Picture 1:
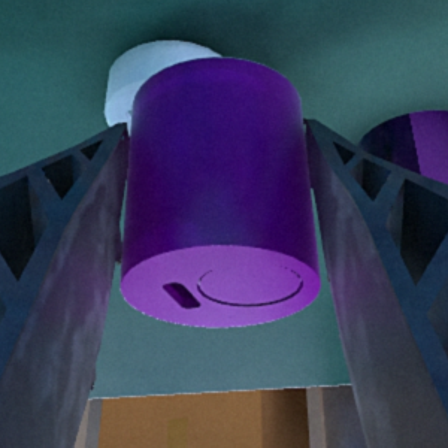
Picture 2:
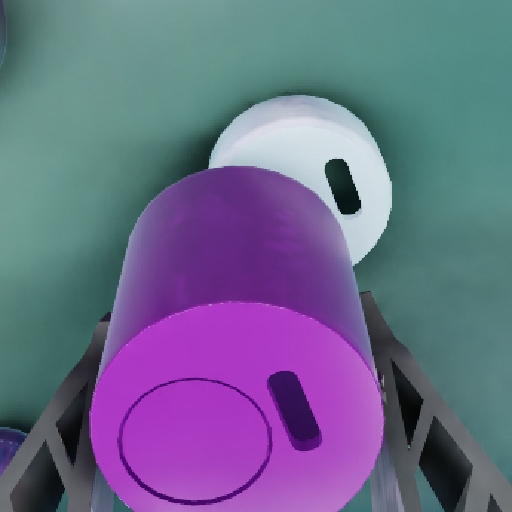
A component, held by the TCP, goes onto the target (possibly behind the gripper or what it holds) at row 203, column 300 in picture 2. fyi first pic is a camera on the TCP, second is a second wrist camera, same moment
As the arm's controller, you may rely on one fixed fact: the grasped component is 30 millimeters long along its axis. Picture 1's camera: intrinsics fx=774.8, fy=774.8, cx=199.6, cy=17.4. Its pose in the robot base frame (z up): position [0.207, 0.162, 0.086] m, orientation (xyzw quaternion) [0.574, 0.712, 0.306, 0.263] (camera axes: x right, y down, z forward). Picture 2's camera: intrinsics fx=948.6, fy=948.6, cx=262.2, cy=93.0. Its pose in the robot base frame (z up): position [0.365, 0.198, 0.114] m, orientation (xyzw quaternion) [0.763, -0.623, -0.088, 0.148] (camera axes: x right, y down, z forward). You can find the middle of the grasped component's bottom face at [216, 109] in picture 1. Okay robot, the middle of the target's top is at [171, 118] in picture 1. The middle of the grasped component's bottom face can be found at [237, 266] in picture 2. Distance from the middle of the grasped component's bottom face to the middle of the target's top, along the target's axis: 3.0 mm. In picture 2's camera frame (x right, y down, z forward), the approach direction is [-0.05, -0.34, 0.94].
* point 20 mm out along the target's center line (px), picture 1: [164, 225]
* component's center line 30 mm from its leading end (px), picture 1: [220, 290]
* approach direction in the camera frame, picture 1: [0.02, -0.74, 0.68]
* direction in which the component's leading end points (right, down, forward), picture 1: [0.00, -0.74, 0.67]
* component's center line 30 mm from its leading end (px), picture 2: [237, 429]
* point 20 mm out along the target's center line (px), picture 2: [316, 289]
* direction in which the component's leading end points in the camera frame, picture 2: [-0.02, -0.33, 0.94]
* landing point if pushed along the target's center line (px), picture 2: [237, 255]
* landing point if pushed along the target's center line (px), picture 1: [217, 94]

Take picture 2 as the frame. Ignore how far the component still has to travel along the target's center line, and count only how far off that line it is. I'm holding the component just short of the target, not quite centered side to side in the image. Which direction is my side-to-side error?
Leftward.

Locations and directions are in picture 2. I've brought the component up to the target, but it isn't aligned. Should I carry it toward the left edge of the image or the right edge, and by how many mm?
The right edge, 8.5 mm

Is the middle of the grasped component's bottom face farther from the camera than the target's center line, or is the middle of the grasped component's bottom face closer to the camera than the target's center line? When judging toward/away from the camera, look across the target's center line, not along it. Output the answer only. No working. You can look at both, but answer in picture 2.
farther

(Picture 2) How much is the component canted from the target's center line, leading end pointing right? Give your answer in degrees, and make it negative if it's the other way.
1

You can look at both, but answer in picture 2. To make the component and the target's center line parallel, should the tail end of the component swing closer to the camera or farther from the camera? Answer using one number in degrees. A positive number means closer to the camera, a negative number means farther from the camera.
-1

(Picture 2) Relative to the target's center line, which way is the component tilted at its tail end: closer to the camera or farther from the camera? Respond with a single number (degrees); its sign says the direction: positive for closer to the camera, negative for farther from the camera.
1

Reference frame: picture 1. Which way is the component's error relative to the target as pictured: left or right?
Right

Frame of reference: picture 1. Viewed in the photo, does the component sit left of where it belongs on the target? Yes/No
No
